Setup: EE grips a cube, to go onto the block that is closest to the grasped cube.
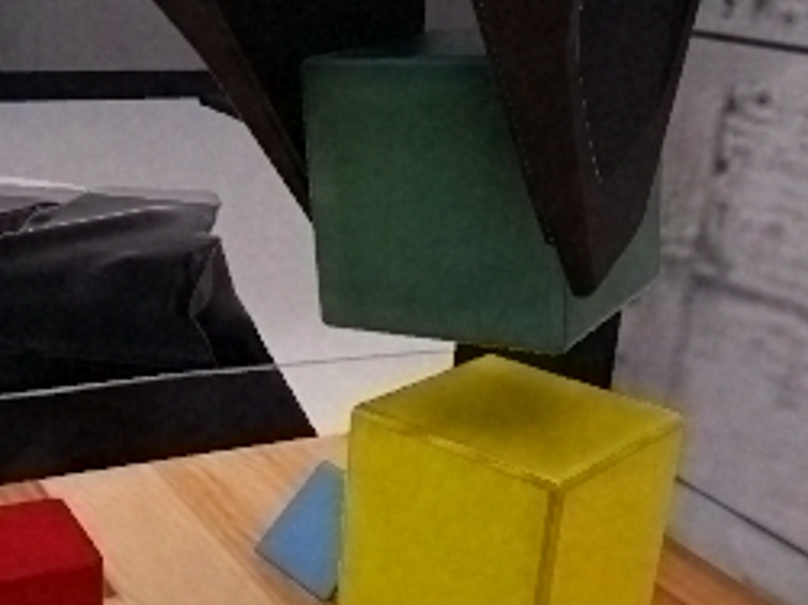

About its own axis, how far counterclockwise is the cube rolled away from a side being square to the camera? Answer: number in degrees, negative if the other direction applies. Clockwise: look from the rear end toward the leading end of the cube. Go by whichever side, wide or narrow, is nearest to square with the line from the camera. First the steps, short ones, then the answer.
Across its leading end, its midline runs from (383, 293) to (617, 317)
Square to the camera, that would run from (366, 310) to (625, 299)
So it's rolled about 27° clockwise
Answer: -27

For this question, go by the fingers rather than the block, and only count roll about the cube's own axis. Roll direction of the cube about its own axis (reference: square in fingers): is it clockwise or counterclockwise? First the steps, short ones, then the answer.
Across its leading end, its midline runs from (383, 293) to (617, 317)
Square in the fingers, that would run from (394, 288) to (607, 323)
So it's rolled about 9° counterclockwise
Answer: Counterclockwise

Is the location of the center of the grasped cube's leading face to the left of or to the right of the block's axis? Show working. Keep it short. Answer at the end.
Leading end at (494, 304), block at (519, 408)
Gap along the axis ≈ 11.8 mm
Pushed straight on, it lands at (483, 400)
Its miss has a component of 37.1 px left
Scale that way ≈ 8.63 px/mm
Offset = 37.1 / 8.63 = 4.3 mm
Answer: Left

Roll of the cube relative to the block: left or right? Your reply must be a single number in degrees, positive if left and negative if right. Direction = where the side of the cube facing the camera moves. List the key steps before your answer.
Across its leading end, its midline runs from (383, 293) to (617, 317)
Matched to the block, that would run from (393, 289) to (608, 322)
So it's rolled about 8° right
Answer: -8

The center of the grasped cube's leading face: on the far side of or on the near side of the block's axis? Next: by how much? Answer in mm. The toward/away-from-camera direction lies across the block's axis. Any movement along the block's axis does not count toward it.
Far side, 1.1 mm

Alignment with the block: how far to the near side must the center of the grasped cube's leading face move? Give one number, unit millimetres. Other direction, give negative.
+1.1

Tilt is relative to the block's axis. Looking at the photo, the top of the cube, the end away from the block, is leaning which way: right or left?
left

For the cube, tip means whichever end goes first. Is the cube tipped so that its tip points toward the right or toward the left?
Its tip points toward the right.
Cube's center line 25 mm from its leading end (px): (487, 79)
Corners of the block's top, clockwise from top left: (347, 403), (488, 350), (688, 412), (560, 483)
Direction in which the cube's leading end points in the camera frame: [0.08, 0.93, 0.37]
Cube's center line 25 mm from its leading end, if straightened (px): (519, 79)
